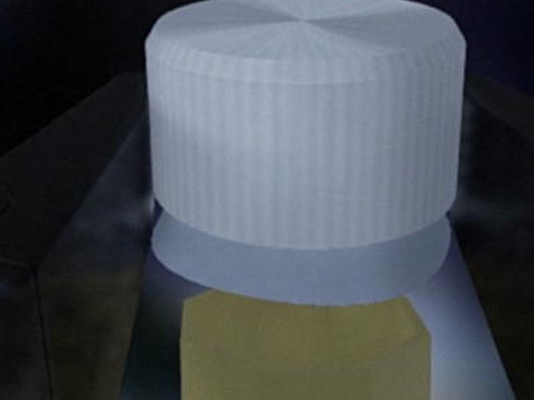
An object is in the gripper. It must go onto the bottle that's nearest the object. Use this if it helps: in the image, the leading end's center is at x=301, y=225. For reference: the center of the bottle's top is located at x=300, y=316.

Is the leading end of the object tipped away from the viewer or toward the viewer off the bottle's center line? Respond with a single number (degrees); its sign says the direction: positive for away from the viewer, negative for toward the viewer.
10

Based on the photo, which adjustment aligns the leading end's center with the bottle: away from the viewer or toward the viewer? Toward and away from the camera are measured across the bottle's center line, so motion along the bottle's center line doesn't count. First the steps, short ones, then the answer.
Leading end at x=301, y=225, bottle at x=300, y=316
Gap along the axis ≈ 10.4 mm
Pushed straight on, it lands at x=301, y=305
Its miss has a component of 11.1 px away from the viewer
Scale that way ≈ 3.05 px/mm
Offset = 11.1 / 3.05 = 3.6 mm
Answer: toward

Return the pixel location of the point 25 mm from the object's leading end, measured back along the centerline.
x=302, y=32

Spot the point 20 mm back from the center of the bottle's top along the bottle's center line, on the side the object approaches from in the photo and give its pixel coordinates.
x=300, y=156

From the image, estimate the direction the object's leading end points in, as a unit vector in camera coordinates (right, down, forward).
[0.03, 0.95, 0.30]

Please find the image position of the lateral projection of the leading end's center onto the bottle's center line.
x=300, y=234
